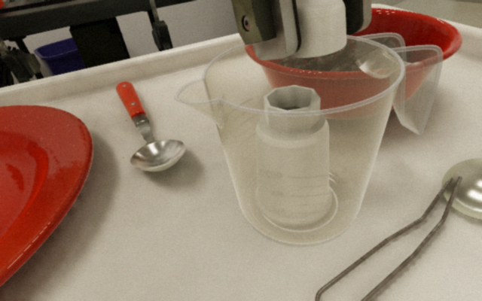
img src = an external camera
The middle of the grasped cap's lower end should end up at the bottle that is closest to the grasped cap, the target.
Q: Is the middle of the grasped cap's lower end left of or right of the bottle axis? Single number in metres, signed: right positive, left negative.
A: 0.006

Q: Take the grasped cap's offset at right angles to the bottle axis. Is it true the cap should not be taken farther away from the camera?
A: No

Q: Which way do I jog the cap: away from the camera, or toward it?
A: away

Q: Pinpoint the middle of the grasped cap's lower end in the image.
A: (304, 43)

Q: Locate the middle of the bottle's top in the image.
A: (291, 97)

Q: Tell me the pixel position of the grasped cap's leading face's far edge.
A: (303, 31)

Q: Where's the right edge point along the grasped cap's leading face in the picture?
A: (346, 40)

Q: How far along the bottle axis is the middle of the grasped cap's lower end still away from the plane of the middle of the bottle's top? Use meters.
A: 0.026 m

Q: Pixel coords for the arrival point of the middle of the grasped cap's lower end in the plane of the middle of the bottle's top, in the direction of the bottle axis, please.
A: (303, 101)
